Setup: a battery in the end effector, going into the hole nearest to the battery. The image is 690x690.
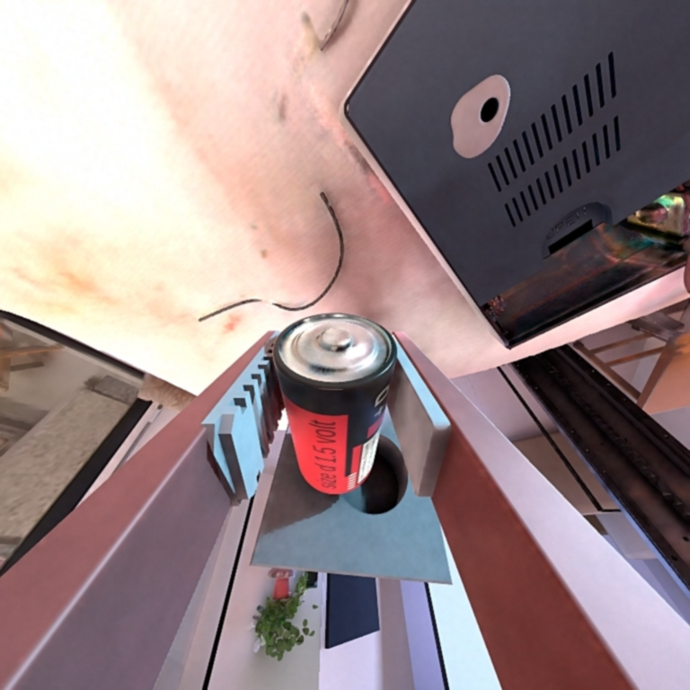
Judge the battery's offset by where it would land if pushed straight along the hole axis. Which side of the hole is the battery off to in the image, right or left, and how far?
Left, 15.3 mm

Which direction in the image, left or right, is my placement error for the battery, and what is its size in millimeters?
Left, 15.3 mm

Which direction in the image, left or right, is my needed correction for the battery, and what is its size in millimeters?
Right, 15.3 mm

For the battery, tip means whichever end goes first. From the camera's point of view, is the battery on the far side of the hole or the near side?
The far side

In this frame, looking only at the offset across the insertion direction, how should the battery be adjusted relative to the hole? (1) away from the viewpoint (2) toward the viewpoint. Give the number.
2

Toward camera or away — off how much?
1.5 mm away from the camera.

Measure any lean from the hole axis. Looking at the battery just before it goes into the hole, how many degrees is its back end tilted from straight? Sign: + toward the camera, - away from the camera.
-6°

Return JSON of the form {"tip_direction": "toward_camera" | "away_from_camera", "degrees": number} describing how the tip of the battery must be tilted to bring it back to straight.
{"tip_direction": "away_from_camera", "degrees": 6}

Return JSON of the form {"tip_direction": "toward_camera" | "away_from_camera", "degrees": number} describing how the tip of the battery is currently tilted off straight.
{"tip_direction": "toward_camera", "degrees": 6}
